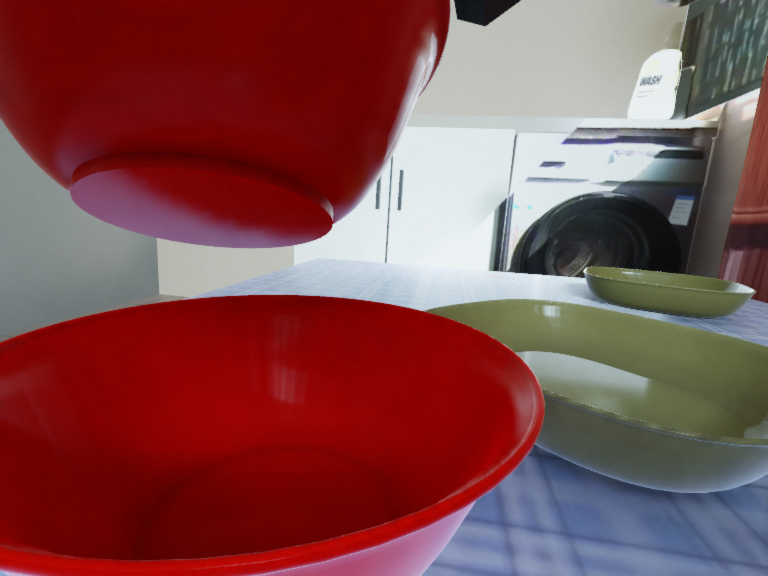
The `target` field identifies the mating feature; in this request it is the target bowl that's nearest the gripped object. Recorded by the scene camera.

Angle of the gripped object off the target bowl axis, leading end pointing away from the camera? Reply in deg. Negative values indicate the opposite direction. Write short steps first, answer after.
If it were straight, the gripped object would be seen about 88° from end-on
It's seen about 107° from end-on
Its back end leans 107 - 88 = 19° farther from the camera, so its leading end points closer to the camera
=> -19
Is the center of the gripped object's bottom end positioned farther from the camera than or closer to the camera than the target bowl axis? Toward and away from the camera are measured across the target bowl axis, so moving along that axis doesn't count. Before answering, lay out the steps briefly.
Leading end at [217, 219], target bowl at [277, 347]
Gap along the axis ≈ 27.2 mm
Pushed straight in, it lands at [219, 330]
Its miss has a component of 19.6 px farther from the camera
Scale that way ≈ 1.33 px/mm
Offset = 19.6 / 1.33 = 14.7 mm
=> Farther
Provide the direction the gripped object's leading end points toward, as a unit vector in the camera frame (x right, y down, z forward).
[0.01, 0.99, -0.15]
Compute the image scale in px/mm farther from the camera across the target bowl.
1.5
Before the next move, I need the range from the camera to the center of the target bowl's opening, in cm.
9.1 cm
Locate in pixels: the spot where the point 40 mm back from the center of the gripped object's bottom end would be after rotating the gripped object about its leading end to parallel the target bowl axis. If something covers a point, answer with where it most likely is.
[213, 32]
